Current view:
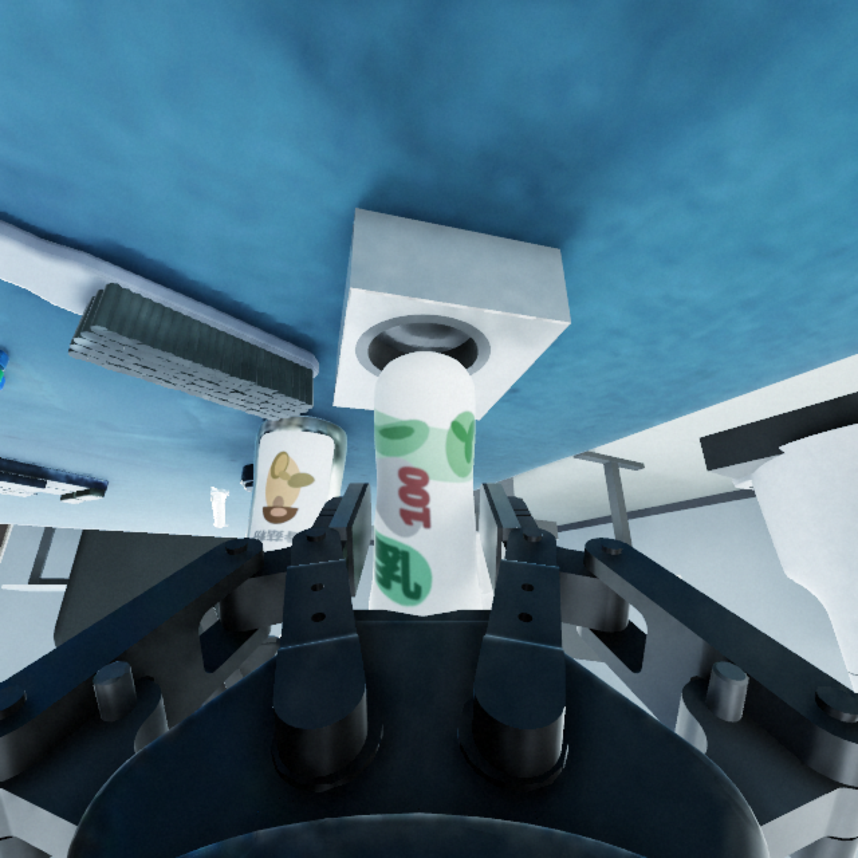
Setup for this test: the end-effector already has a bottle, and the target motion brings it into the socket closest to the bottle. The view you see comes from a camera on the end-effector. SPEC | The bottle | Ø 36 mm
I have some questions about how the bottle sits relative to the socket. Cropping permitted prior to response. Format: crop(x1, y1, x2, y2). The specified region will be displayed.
crop(220, 200, 690, 670)
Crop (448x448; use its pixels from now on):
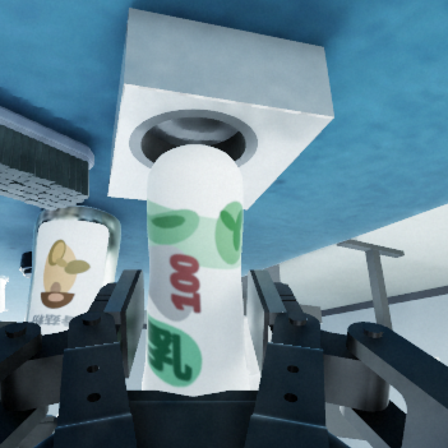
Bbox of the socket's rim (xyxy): [140, 117, 246, 172]
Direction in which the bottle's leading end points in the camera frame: [-0.01, -0.97, 0.25]
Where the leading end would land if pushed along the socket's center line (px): [194, 148]
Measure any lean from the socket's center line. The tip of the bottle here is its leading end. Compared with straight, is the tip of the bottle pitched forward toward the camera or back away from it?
The tip is pitched forward toward the camera.
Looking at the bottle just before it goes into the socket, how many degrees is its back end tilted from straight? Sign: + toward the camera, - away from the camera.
-7°
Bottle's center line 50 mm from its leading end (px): [195, 284]
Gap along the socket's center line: 2 mm
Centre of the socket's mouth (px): [193, 148]
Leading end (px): [194, 153]
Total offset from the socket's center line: 1 mm
